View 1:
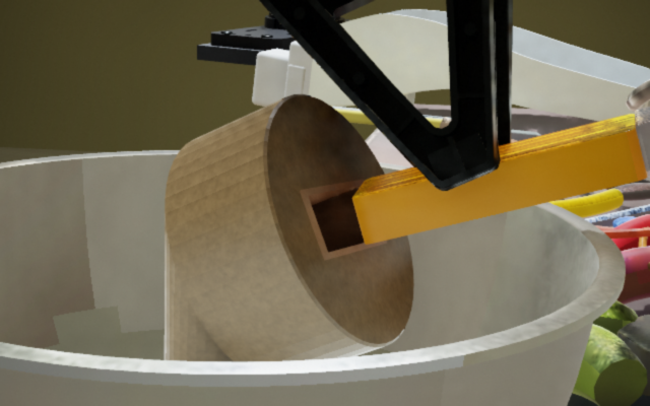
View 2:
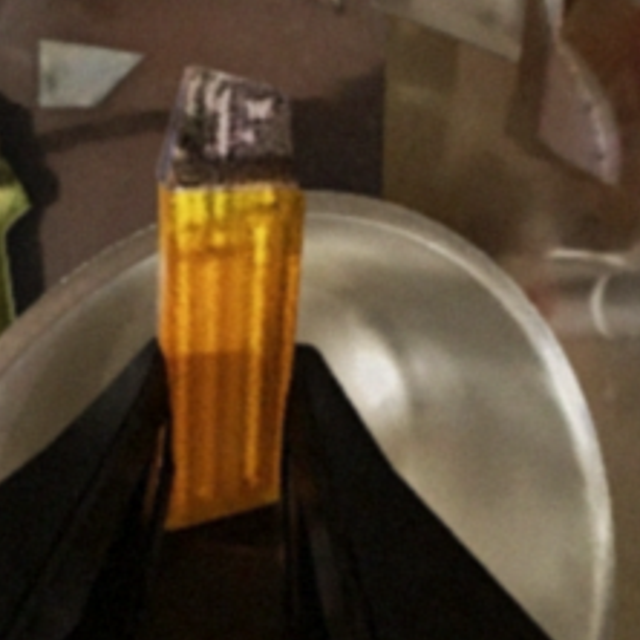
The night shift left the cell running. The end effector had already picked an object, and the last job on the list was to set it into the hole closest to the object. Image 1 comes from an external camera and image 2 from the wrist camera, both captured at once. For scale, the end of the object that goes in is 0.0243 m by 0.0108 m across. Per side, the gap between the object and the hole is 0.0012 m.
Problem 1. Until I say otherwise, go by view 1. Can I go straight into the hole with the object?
No. Tilt the object's back end 8° up in the image and 12° towards the camera, pivoting on its leading end. Turn it 11° clockwise, as seen from its back end. Shift the object 3 mm towards the camera. Then push it straight in.

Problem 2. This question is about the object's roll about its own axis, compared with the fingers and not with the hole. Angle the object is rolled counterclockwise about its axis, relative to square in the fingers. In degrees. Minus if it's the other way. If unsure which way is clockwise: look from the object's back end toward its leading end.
19

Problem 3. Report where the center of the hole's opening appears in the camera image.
[345, 217]

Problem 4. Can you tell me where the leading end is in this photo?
[362, 211]

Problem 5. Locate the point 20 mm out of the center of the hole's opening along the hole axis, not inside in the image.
[421, 187]

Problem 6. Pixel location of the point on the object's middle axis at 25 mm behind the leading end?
[468, 186]

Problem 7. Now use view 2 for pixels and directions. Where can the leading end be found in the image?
[214, 495]

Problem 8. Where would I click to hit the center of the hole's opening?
[226, 507]

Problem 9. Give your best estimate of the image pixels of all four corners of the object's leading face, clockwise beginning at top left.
[153, 482], [259, 462], [277, 508], [160, 534]

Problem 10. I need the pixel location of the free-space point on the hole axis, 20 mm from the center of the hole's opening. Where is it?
[258, 430]

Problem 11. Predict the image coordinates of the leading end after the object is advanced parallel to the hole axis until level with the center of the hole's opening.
[209, 506]

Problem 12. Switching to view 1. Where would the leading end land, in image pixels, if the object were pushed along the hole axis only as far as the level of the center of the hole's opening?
[351, 215]
